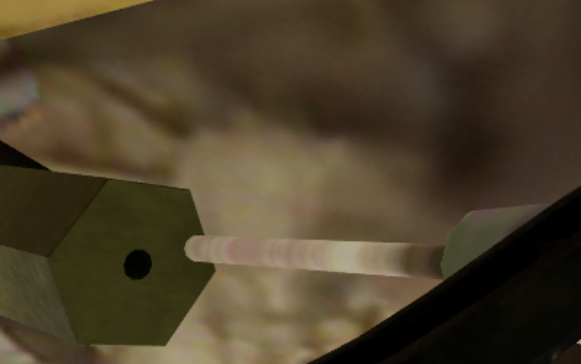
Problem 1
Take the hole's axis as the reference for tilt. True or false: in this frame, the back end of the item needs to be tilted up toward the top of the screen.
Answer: False
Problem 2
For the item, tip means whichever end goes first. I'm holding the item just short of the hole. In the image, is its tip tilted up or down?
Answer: Down
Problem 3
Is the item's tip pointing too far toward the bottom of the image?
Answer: Yes
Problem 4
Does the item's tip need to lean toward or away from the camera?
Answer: It needs to lean toward the camera.
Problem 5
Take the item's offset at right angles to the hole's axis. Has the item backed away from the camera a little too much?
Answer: Yes
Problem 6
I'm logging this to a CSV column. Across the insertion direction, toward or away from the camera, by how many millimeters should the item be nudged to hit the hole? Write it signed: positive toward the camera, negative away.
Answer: 3.2
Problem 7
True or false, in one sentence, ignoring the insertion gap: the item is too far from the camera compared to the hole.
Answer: True, it is too far from the camera.
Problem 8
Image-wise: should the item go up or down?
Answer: Down
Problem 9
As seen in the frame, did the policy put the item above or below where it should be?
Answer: Above
